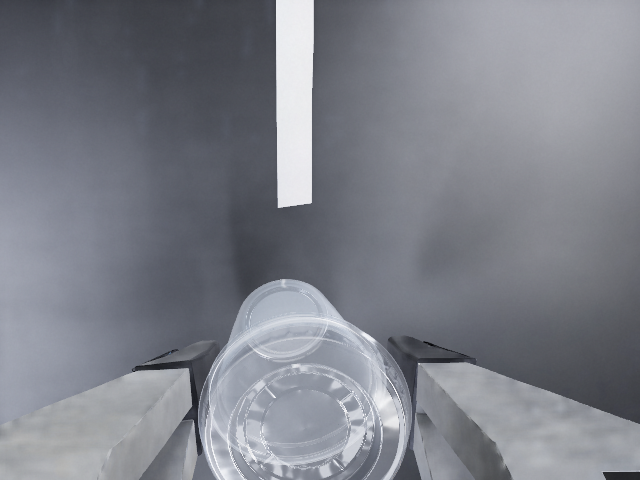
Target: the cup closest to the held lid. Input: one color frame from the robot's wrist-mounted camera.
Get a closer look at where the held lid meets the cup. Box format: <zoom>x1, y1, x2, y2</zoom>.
<zoom>170, 180, 470, 480</zoom>
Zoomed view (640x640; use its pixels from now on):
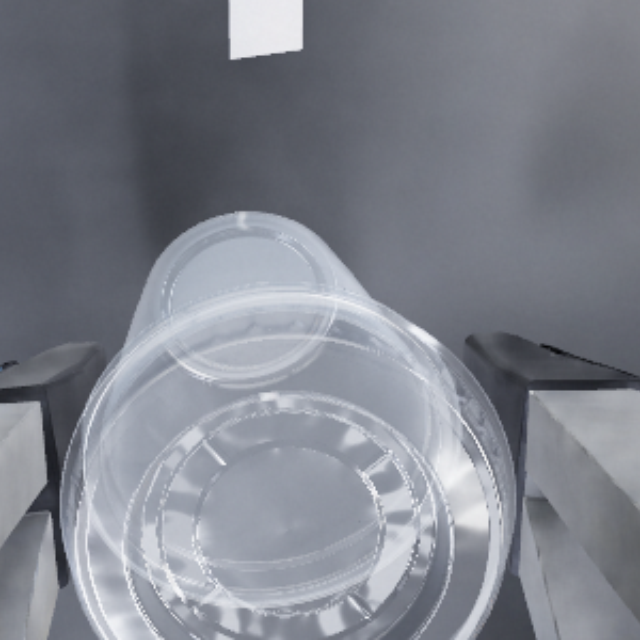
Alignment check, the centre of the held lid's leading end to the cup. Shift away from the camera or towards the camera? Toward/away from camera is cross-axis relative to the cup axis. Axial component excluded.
away
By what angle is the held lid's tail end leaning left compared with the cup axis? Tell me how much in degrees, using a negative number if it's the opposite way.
+5
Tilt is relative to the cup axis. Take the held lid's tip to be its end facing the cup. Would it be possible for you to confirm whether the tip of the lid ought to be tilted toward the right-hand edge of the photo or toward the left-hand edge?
It ought to be tilted toward the left-hand edge.
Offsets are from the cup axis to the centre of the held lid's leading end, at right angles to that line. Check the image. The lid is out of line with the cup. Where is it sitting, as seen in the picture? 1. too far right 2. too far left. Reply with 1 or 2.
1
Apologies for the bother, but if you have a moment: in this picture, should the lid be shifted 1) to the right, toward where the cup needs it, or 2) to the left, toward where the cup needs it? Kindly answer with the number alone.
2
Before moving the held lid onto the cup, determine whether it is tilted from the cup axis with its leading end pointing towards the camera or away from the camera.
away
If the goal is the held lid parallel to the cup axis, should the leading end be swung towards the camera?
yes
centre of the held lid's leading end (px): (289, 508)
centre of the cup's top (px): (273, 459)
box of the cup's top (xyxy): [73, 287, 464, 613]
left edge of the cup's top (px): (77, 498)
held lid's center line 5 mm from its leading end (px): (289, 532)
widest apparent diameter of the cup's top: 393 px
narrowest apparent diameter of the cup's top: 320 px
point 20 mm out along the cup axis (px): (296, 582)
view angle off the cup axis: 37°
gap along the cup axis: 12 mm
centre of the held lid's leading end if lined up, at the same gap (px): (286, 527)
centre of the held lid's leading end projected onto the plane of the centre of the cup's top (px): (276, 440)
